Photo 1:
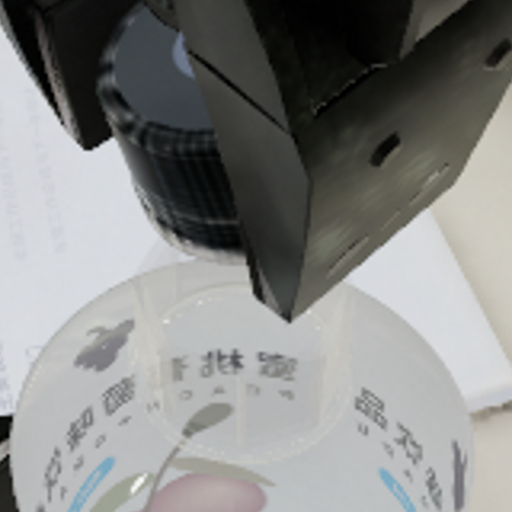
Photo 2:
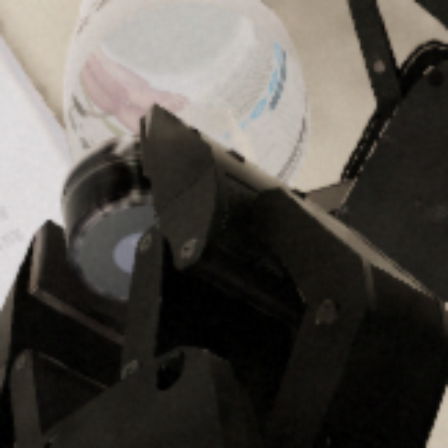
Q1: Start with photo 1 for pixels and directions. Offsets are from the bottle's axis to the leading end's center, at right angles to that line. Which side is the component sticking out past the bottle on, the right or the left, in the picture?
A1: right
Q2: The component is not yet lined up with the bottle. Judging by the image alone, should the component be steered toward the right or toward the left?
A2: Toward the left
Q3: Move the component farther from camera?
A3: No
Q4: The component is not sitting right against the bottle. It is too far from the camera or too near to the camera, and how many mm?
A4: Too far from the camera, by 14.2 mm.
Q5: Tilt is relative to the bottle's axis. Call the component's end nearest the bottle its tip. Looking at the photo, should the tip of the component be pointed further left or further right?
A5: It should be pointed further left.
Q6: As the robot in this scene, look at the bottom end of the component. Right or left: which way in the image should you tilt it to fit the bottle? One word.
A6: left
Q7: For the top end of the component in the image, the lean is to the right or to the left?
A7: left
